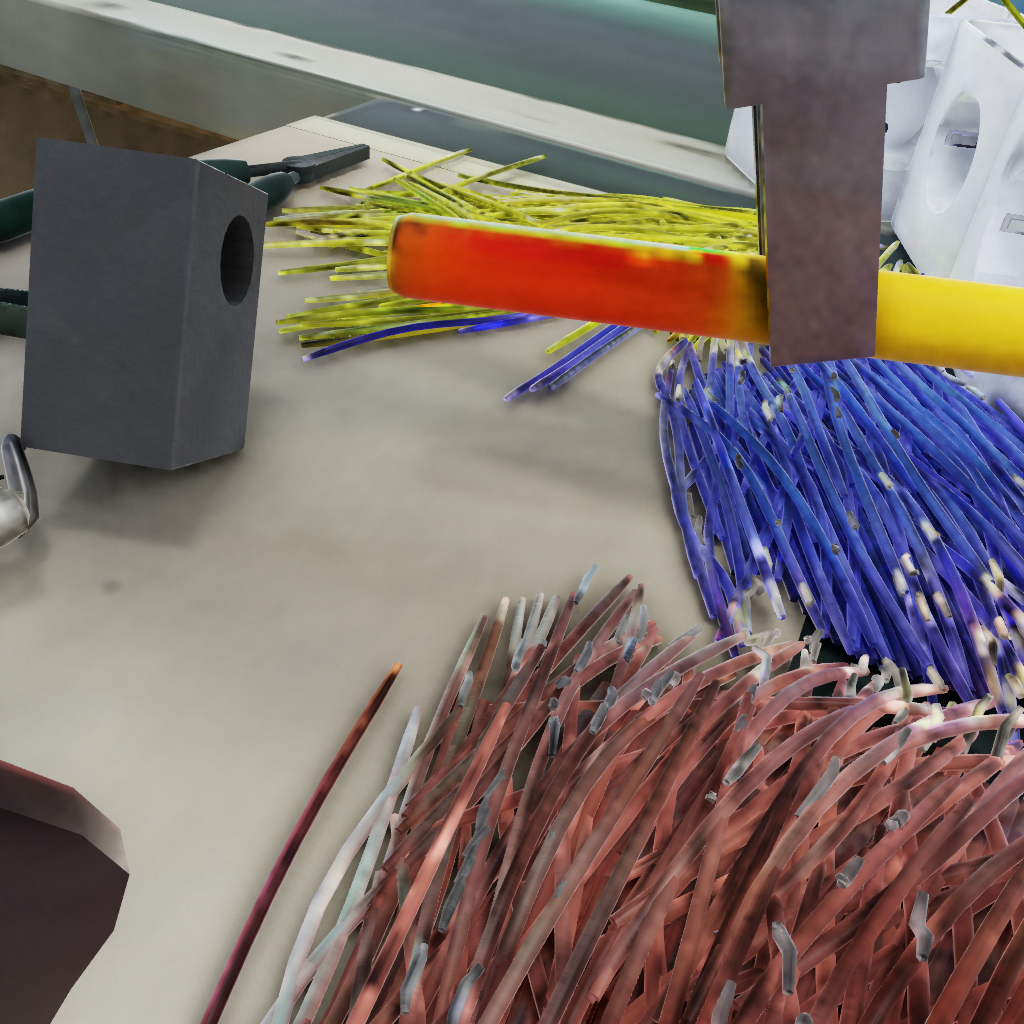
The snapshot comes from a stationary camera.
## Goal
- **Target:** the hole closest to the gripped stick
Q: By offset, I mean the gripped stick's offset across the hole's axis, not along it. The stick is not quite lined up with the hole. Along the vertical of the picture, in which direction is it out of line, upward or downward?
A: Upward
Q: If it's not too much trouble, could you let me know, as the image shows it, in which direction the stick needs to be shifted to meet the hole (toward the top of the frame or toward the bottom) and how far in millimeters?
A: Toward the bottom of the frame, 6 mm
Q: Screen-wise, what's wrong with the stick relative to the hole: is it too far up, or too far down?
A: It's too far up on the screen.
